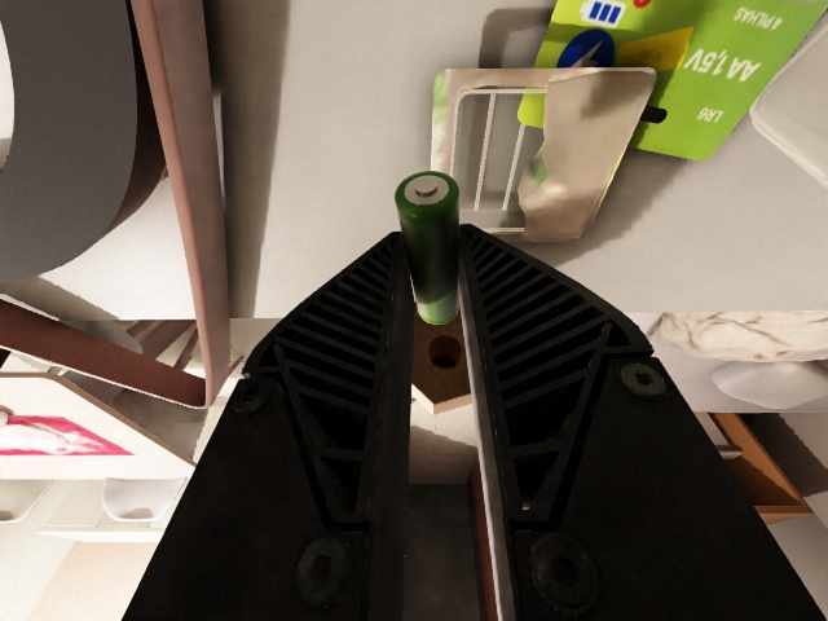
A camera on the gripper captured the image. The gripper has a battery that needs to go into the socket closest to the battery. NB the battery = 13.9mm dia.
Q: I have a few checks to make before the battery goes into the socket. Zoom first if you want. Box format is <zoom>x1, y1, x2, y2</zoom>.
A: <zoom>290, 220, 510, 440</zoom>
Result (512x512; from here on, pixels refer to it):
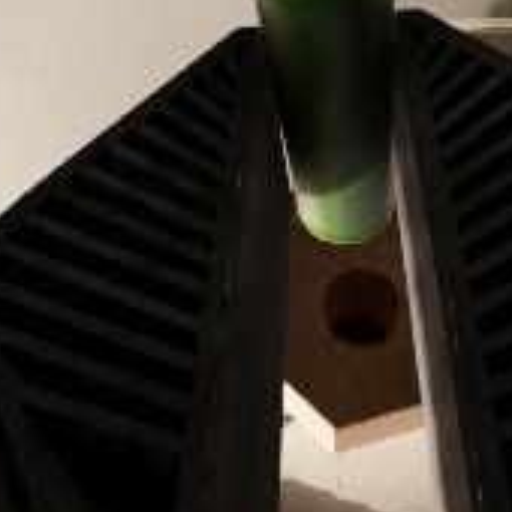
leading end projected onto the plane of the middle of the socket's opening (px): (342, 282)
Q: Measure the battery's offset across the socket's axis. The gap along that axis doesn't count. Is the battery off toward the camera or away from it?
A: away
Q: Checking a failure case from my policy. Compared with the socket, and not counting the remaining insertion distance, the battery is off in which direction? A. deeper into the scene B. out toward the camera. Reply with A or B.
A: A
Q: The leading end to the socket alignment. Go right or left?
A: right
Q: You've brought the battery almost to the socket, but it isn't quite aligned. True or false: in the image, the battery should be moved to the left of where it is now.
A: False
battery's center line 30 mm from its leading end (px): (332, 70)
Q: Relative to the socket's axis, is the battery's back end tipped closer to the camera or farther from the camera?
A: farther
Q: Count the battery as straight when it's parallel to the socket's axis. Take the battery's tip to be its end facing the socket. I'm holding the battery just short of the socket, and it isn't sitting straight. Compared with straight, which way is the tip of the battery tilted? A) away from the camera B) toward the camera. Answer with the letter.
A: B
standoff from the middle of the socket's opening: 33.7 mm
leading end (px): (345, 205)
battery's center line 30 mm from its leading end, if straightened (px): (350, 88)
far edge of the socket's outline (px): (363, 268)
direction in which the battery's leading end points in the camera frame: [0.12, 0.51, 0.85]
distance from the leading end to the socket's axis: 5.9 mm
